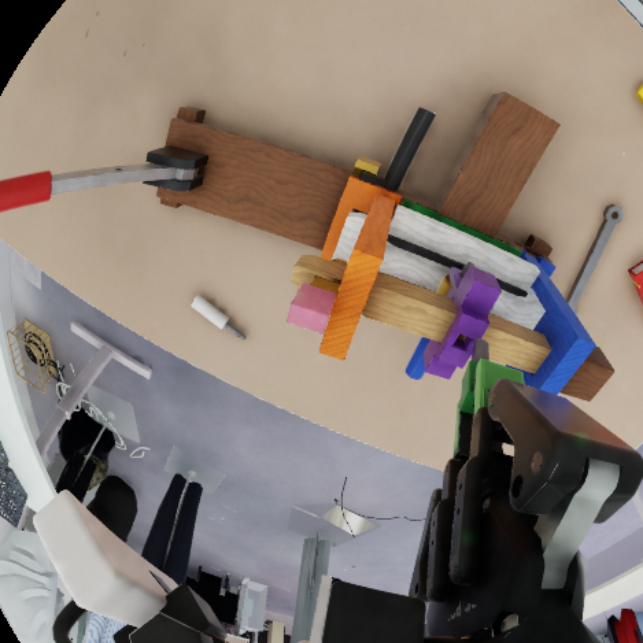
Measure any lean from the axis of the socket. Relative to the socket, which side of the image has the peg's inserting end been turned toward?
Right
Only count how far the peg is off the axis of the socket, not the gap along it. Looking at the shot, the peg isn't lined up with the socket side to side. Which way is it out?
Right
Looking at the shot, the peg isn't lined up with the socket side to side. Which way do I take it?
Left
